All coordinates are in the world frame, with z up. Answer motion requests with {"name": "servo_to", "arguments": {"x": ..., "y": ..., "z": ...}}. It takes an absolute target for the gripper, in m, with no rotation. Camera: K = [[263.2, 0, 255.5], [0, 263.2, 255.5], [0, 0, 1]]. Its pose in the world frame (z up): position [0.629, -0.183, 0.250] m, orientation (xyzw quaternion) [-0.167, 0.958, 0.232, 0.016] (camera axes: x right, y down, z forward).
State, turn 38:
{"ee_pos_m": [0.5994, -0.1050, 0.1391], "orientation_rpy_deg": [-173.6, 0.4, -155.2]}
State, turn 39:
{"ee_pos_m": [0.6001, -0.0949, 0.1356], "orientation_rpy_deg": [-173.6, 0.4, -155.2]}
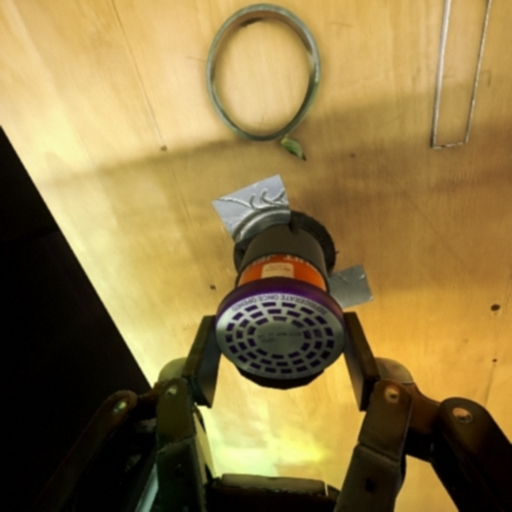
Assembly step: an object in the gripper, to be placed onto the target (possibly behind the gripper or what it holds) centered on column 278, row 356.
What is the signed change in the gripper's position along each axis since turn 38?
[0.0007, 0.0101, -0.0035]
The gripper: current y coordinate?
-0.0949 m
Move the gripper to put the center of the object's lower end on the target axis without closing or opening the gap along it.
{"name": "servo_to", "arguments": {"x": 0.5899, "y": -0.0653, "z": 0.1356}}
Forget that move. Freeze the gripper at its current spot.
{"name": "servo_to", "arguments": {"x": 0.6001, "y": -0.0949, "z": 0.1356}}
